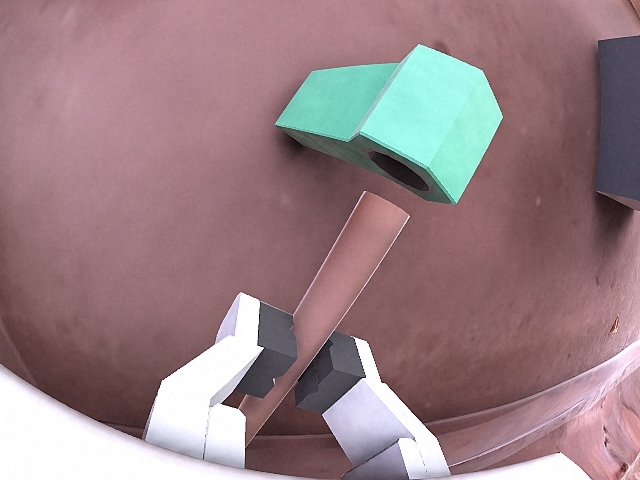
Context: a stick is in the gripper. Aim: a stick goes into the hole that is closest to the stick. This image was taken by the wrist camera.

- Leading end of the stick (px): (386, 203)
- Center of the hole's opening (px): (398, 171)
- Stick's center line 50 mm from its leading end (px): (285, 375)
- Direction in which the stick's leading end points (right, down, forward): [0.48, -0.87, -0.11]
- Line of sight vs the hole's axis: 77°
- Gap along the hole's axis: 8.5 mm
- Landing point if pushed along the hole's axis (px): (406, 173)
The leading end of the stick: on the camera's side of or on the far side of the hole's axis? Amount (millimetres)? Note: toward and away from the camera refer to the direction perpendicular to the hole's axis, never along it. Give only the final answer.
Camera's side, 3.0 mm
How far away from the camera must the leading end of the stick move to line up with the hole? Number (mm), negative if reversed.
3.0
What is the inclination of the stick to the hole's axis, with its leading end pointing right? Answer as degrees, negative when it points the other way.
-4
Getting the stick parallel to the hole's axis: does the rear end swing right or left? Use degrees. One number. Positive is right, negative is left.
-4
